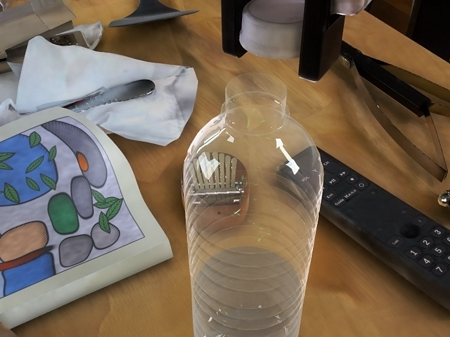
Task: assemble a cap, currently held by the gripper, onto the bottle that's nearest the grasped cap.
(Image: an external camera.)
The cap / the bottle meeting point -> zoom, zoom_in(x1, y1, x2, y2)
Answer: zoom_in(210, 10, 400, 200)
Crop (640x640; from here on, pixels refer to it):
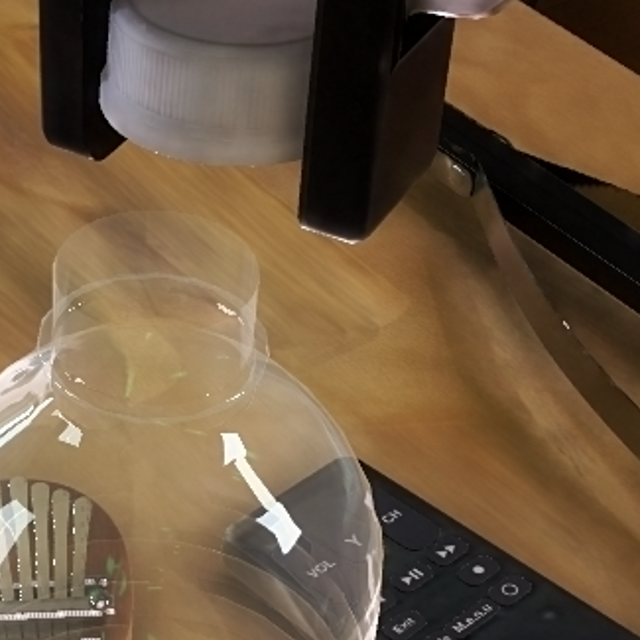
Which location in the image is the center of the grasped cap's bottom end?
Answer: (230, 103)
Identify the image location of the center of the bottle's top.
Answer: (152, 337)
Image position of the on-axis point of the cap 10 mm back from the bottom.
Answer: (237, 15)
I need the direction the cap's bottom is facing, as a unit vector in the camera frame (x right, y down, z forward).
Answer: [0.00, 0.77, 0.64]
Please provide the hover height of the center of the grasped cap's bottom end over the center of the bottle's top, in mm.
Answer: 30.0 mm
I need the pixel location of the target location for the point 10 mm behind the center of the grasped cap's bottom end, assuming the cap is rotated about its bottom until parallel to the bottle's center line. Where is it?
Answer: (237, 19)
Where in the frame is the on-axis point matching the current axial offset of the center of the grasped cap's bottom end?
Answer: (163, 116)
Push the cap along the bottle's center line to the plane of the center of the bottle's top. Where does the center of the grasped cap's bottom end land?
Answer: (214, 323)
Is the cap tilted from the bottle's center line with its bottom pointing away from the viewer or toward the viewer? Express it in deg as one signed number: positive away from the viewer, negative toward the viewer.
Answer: -5
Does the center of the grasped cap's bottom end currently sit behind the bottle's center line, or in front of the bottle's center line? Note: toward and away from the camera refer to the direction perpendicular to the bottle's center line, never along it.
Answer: Behind
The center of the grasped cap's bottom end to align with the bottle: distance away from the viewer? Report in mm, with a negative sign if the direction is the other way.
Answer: -3.2
